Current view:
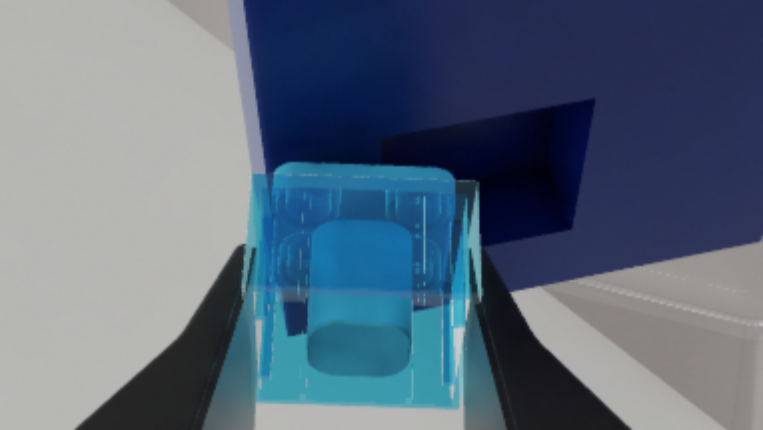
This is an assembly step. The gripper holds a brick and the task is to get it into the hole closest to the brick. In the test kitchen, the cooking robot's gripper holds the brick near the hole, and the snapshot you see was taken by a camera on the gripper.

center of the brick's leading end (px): (362, 217)
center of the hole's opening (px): (483, 187)
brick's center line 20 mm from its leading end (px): (359, 328)
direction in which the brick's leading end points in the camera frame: [0.01, -0.83, 0.56]
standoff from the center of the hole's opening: 6 mm
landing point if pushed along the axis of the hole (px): (354, 188)

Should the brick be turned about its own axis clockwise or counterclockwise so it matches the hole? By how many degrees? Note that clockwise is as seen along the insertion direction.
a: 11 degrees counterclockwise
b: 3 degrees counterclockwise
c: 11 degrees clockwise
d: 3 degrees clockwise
b

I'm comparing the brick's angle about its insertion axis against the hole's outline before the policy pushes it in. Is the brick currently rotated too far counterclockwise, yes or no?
No.

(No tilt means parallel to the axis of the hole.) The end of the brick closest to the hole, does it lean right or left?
It leans right.

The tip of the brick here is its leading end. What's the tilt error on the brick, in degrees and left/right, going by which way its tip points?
13° right

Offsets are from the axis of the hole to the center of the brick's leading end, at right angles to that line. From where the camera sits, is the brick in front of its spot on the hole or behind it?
in front

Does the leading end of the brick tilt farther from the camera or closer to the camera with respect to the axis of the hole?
farther

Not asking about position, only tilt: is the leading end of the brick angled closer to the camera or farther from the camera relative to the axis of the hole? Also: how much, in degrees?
farther, 3 degrees
